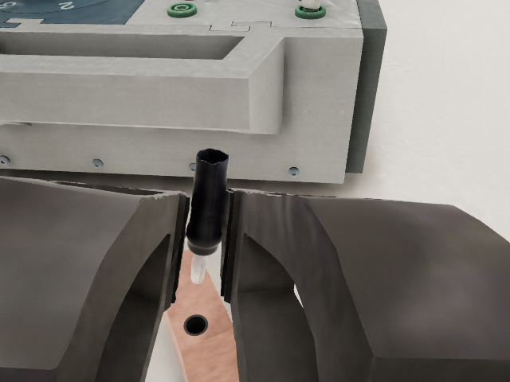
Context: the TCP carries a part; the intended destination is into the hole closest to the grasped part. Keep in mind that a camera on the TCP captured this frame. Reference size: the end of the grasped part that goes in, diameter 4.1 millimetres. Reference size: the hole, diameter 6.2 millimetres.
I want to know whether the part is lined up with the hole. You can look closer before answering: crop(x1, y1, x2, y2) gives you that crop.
crop(140, 190, 310, 360)
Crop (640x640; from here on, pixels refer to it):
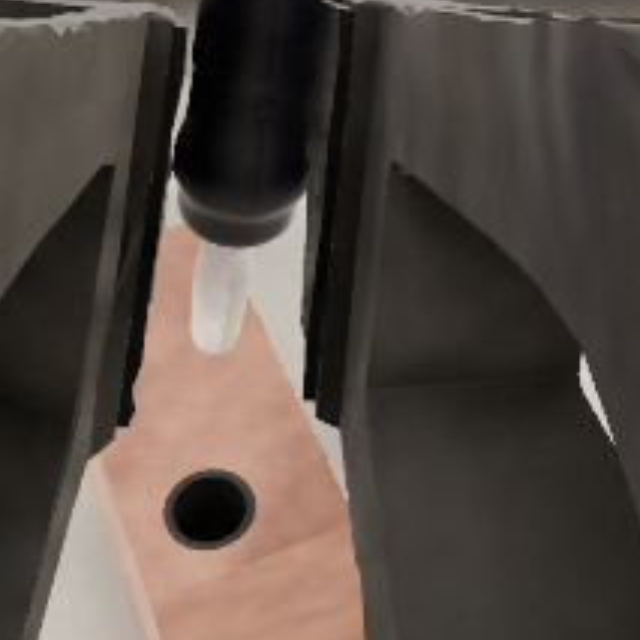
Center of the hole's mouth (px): [209, 509]
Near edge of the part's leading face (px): [217, 360]
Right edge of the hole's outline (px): [247, 500]
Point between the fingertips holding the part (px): [246, 78]
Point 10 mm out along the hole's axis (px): [196, 436]
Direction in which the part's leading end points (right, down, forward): [-0.15, 0.76, 0.64]
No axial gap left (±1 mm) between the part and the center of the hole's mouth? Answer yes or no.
No
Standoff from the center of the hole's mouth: 21.3 mm
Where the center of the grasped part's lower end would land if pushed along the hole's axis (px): [240, 505]
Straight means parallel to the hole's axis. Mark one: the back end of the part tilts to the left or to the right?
right
